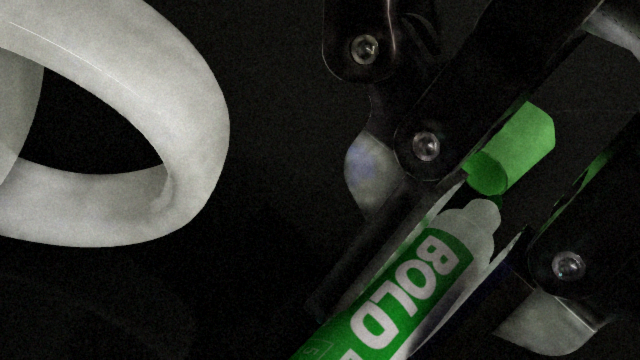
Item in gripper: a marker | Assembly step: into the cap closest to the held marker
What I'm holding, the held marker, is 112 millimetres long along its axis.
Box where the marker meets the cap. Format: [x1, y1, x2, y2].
[430, 100, 610, 280]
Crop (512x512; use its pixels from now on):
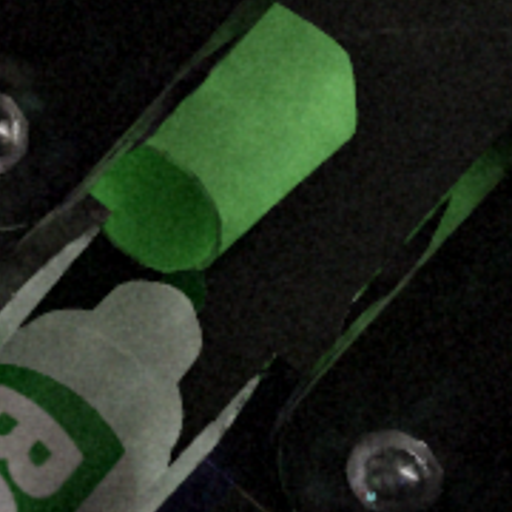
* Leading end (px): [197, 275]
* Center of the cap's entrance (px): [149, 208]
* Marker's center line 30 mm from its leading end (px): [33, 459]
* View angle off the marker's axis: 40.1°
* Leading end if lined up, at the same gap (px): [118, 241]
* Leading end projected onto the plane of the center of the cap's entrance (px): [228, 241]

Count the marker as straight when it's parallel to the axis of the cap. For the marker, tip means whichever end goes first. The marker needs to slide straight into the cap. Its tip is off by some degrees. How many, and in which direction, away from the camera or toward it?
9.6 degrees, away from the camera.

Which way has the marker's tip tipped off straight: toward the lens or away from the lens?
Away from the lens, by 9.6°.

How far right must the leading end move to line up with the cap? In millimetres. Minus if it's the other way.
-7

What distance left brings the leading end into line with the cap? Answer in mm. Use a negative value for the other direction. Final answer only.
7

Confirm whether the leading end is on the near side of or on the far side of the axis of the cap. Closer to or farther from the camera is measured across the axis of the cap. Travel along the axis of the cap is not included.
Near side
